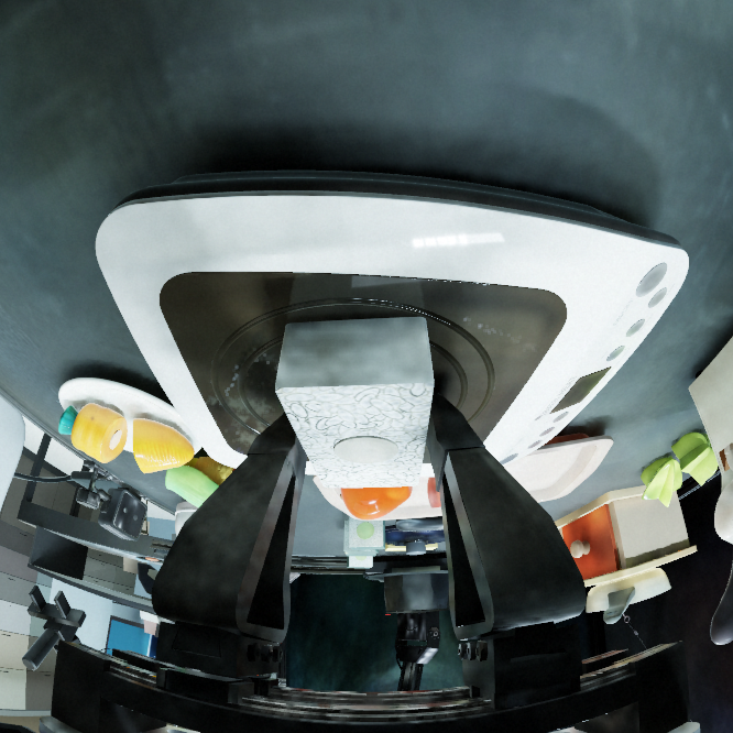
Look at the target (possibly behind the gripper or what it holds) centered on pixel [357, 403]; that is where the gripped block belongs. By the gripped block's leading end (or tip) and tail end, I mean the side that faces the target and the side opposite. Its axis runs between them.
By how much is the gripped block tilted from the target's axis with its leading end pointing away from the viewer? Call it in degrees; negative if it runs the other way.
0.2
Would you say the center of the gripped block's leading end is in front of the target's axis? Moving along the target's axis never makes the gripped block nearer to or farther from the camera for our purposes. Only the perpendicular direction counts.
yes
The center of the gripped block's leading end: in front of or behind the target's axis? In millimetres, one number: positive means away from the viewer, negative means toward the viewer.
-7.0
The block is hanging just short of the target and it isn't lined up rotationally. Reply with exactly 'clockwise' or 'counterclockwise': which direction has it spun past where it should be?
counterclockwise
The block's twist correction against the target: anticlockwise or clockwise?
The twist correction is clockwise.
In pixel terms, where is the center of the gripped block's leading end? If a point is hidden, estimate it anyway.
[364, 393]
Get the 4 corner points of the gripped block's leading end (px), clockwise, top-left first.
[284, 322], [426, 315], [415, 438], [326, 440]
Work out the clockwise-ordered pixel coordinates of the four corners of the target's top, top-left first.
[68, 213], [658, 245], [483, 476], [215, 468]
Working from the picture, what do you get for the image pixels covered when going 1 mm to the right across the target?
2.9
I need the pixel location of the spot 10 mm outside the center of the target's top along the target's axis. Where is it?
[357, 429]
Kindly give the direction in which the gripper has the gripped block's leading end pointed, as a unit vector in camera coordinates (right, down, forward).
[0.01, -0.79, 0.62]
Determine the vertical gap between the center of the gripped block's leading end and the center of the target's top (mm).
0.5 mm
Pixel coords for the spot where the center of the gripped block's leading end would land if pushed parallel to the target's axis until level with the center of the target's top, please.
[364, 392]
